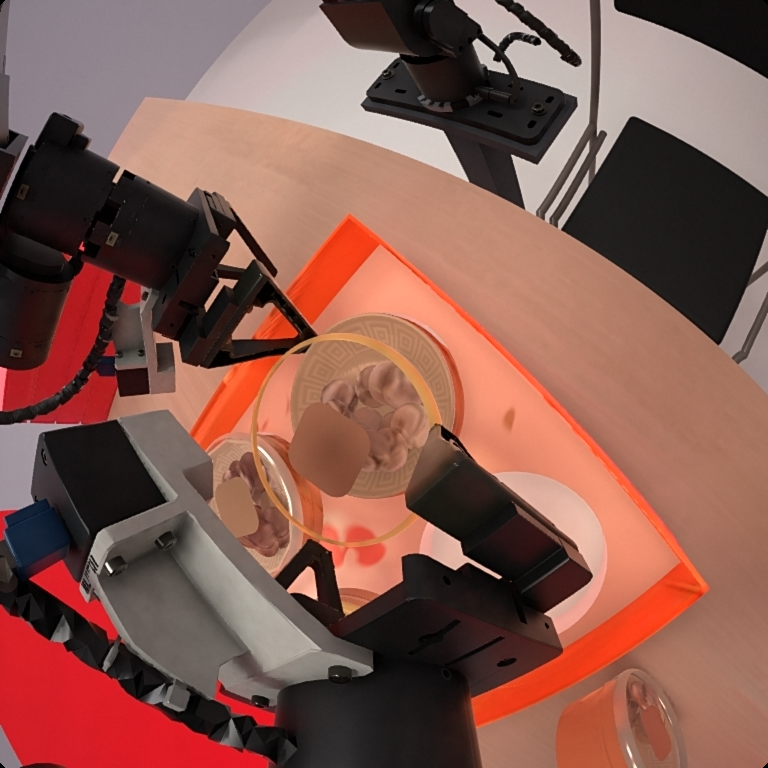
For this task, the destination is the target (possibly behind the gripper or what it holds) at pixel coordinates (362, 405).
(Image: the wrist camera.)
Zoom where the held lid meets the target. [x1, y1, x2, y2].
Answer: [200, 260, 630, 690]
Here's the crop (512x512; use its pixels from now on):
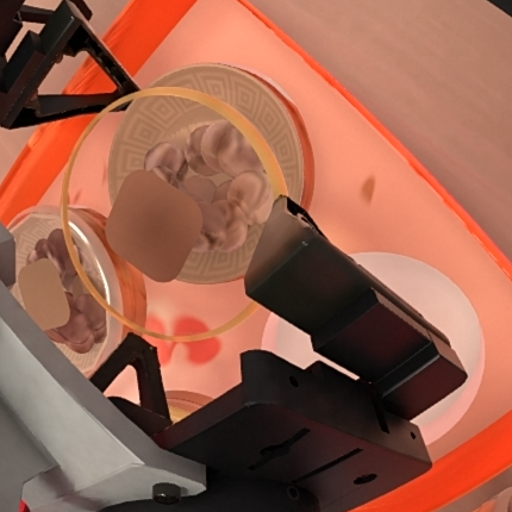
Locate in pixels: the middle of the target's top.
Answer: (193, 173)
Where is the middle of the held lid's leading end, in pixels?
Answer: (171, 215)
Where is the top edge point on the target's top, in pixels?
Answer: (190, 63)
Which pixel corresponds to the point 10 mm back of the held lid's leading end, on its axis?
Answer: (160, 218)
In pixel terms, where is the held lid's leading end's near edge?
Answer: (294, 213)
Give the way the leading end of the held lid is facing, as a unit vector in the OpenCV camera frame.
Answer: [0.38, 0.01, 0.93]
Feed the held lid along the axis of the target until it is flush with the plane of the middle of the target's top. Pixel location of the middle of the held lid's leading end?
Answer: (188, 213)
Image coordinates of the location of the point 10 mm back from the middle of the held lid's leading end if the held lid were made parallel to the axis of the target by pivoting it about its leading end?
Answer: (158, 216)
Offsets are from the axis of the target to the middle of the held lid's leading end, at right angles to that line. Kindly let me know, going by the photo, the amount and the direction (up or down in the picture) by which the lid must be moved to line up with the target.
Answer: Up, 19 mm
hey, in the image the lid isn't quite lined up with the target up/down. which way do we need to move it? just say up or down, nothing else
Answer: up
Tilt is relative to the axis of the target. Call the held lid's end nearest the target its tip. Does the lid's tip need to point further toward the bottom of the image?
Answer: Yes
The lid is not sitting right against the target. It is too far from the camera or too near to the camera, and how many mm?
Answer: Too far from the camera, by 3 mm.
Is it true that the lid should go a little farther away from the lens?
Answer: No
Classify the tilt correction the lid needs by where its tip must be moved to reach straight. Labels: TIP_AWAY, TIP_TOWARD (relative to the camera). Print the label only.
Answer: TIP_TOWARD
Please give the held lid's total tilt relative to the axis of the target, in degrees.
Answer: 5.8
